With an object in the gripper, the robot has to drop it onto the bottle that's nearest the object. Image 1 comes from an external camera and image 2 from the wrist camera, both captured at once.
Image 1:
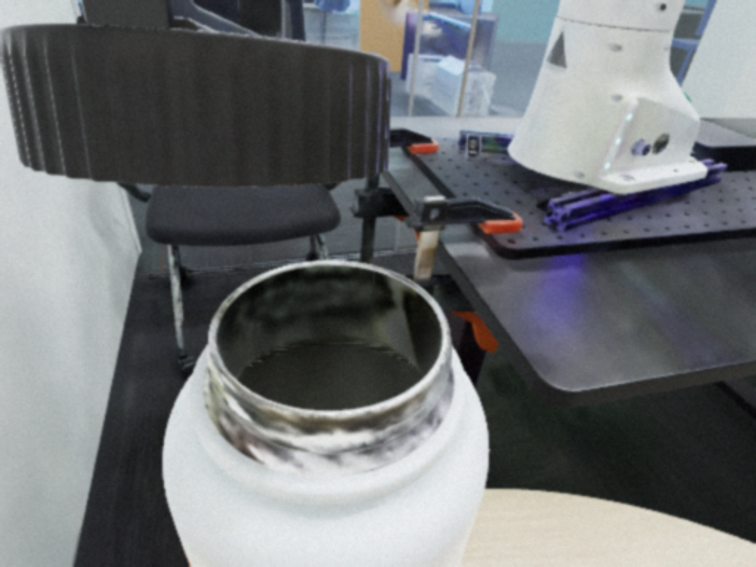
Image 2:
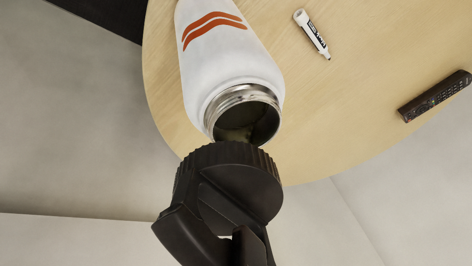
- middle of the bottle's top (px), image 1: (332, 321)
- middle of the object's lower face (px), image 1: (224, 159)
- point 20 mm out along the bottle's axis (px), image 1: (332, 250)
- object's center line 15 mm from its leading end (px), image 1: (219, 82)
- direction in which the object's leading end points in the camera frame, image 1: [-0.05, 0.93, 0.36]
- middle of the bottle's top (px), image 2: (247, 129)
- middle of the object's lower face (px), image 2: (227, 180)
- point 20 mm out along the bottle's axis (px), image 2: (254, 148)
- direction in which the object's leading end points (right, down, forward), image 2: [-0.07, -0.57, 0.82]
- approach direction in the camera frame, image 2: [-0.22, -0.70, 0.68]
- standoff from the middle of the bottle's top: 36.3 mm
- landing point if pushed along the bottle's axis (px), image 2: (218, 141)
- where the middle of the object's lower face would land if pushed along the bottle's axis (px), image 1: (241, 298)
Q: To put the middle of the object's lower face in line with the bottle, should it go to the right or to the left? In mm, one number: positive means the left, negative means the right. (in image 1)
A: -21.6
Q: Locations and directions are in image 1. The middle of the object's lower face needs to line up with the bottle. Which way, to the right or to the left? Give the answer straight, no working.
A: right
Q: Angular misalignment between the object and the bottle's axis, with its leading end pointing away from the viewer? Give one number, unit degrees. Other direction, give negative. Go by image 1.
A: -14
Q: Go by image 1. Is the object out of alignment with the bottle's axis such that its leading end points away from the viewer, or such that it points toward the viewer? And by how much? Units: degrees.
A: 14° toward
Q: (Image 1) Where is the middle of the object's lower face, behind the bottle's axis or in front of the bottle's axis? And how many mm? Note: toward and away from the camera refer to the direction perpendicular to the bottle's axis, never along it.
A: 11.9 mm behind
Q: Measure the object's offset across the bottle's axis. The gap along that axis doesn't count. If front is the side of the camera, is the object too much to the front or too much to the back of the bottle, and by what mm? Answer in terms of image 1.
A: Too much to the back, 11.9 mm.
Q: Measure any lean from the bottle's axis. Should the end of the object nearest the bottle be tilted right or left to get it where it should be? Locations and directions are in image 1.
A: right
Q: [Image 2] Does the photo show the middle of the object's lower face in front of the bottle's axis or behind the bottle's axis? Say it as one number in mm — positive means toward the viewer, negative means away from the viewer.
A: -3.8
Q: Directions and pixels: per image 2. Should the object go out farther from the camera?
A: No
